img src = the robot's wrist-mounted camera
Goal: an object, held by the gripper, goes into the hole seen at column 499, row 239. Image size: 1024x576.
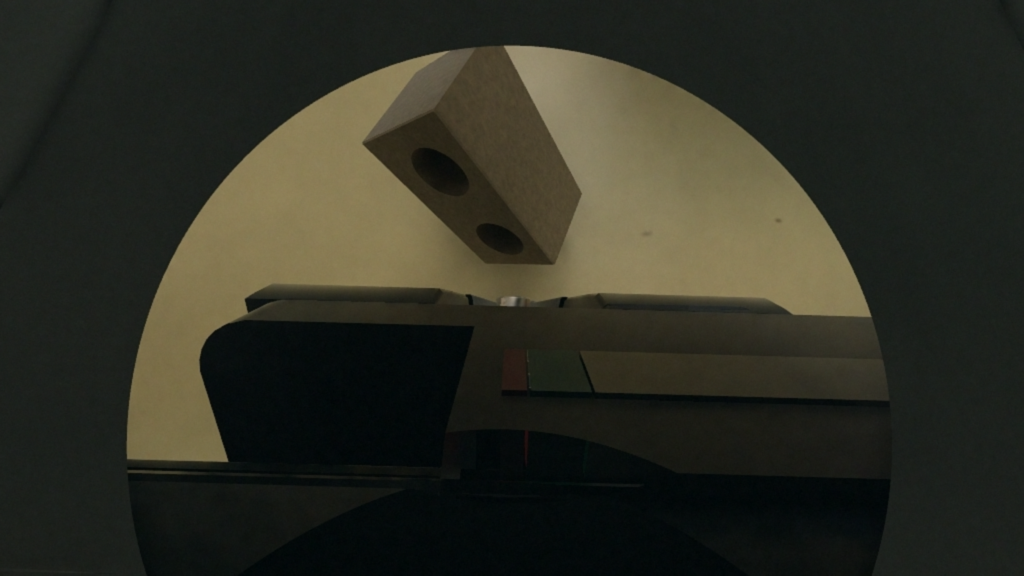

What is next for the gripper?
Tilt the object's tail end 22° to the left and 10° toward the viewer, pivoting on its leading end. Shift the object 12.5 mm to the left and 9.5 mm toward the viewer. Then slide it straight in.
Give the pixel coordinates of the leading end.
[513, 298]
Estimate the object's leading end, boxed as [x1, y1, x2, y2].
[495, 295, 531, 300]
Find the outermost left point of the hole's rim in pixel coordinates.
[476, 229]
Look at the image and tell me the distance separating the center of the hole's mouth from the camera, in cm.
10.9 cm
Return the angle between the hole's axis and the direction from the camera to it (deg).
62
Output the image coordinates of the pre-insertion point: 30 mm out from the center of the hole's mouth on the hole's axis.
[461, 319]
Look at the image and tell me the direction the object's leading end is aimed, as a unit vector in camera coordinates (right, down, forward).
[0.02, -0.99, 0.16]
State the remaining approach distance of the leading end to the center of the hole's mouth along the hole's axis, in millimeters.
13.6 mm
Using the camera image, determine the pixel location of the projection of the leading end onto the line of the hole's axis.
[483, 274]
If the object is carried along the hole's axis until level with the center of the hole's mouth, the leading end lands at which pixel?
[527, 265]
